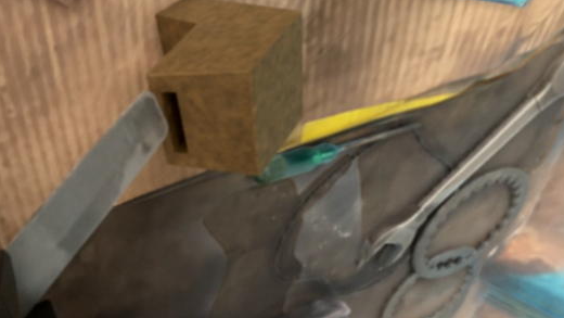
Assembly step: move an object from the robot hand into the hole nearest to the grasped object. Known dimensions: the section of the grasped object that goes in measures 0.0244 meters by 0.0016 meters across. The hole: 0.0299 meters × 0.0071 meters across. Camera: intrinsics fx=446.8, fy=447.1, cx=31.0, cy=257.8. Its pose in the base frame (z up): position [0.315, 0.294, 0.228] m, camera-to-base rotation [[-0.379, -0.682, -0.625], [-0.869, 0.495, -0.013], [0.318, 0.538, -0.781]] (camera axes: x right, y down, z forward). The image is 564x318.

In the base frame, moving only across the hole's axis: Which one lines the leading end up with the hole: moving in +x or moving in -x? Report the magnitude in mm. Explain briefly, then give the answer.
Move right ≈ 8.9 mm, along [-0.74, -0.30, 0.61]
Move away from the camera ≈ 4.3 mm, along [-0.68, 0.33, -0.66]
x: 8.9 × -0.74 + 4.3 × -0.68 = -9.5 mm
=> 9.5 mm -x
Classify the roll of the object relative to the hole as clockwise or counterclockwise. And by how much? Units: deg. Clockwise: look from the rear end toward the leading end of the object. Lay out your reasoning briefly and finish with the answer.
Across its leading end, its midline runs from [150, 89] to [168, 127]
Matched to the hole, that would run from [153, 89] to [165, 127]
So it's rolled about 8° counterclockwise
=> 8° counterclockwise
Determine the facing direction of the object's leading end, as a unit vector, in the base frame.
[0.12, -0.91, -0.40]
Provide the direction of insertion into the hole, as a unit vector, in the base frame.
[0.00, -0.89, -0.45]
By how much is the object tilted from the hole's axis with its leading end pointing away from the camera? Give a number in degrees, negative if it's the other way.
-6
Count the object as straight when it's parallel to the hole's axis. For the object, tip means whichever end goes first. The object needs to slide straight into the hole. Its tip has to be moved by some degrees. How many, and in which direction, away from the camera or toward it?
6 degrees, away from the camera.
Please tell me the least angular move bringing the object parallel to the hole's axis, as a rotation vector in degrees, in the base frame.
[3, 3, -6]
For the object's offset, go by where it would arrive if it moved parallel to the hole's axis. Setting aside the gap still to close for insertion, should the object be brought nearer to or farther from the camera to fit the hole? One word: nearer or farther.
farther
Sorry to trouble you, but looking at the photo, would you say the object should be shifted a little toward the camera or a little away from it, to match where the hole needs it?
away
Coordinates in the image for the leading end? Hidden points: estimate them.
[159, 109]
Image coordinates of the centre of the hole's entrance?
[175, 124]
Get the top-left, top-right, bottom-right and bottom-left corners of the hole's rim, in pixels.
[160, 91], [176, 91], [188, 153], [174, 152]
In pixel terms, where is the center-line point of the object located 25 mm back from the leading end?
[125, 150]
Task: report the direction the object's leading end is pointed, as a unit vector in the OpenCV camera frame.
[0.62, -0.74, 0.25]
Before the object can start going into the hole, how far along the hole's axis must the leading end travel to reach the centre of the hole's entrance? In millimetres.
4.0 mm
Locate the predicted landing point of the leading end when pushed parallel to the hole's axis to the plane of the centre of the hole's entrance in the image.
[164, 103]
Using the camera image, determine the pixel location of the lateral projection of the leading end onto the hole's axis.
[170, 129]
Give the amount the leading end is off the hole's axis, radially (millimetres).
9.9
